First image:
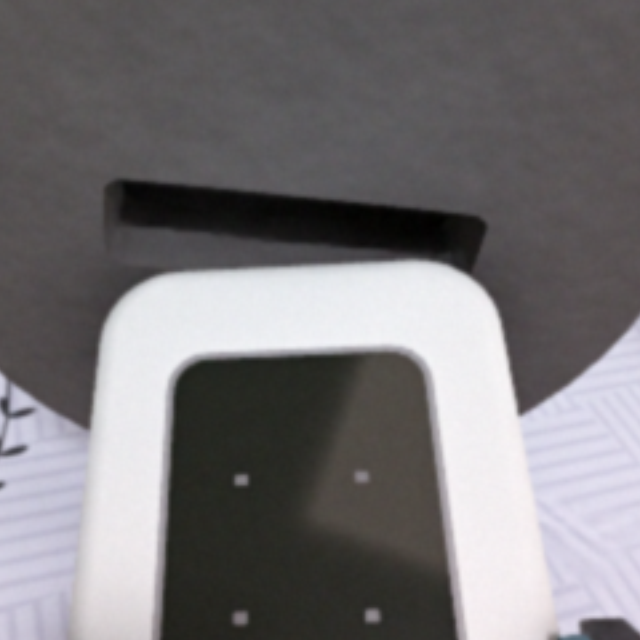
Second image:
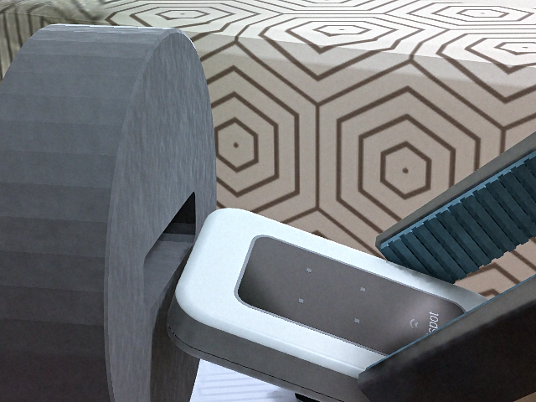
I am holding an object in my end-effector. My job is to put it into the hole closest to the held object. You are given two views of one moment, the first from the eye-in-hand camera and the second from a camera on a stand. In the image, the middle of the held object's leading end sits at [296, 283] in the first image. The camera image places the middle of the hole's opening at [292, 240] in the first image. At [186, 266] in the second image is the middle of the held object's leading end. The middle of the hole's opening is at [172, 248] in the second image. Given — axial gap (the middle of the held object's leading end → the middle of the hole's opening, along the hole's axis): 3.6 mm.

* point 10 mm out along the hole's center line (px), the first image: [294, 282]
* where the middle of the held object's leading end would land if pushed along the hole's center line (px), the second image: [173, 265]
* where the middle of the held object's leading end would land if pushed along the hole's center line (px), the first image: [295, 269]
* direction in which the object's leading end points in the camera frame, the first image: [0.00, -0.85, 0.52]
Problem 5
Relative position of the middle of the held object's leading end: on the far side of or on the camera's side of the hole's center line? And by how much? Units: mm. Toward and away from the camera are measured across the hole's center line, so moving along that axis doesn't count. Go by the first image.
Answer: far side, 5.7 mm
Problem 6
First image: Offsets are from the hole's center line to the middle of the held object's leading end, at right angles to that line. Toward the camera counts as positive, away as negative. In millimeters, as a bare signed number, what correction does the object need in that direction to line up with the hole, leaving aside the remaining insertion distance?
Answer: 5.7
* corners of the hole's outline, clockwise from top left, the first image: [102, 176], [492, 216], [462, 297], [103, 262]
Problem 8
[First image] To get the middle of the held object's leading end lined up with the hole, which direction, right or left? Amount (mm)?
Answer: left, 0.3 mm
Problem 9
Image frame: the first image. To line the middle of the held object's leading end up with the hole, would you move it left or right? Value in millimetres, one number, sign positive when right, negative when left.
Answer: -0.3
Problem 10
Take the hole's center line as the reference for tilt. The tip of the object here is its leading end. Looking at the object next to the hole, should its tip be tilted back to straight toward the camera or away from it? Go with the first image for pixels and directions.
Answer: Its tip should be tilted back away from the camera.
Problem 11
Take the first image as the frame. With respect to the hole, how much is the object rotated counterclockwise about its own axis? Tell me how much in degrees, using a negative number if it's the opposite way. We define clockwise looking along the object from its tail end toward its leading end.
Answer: 11.5
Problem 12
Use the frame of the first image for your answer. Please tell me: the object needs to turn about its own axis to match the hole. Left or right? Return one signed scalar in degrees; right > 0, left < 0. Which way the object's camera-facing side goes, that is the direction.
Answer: 11.5
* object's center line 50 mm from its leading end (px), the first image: [308, 638]
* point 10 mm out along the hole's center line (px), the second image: [207, 250]
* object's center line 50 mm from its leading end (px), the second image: [355, 326]
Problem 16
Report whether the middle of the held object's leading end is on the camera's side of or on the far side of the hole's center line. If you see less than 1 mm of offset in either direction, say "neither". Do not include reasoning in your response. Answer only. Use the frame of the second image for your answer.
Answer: far side
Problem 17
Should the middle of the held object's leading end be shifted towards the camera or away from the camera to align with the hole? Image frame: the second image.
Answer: towards
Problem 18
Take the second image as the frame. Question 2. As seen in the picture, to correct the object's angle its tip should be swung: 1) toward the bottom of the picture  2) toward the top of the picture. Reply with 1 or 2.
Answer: 1
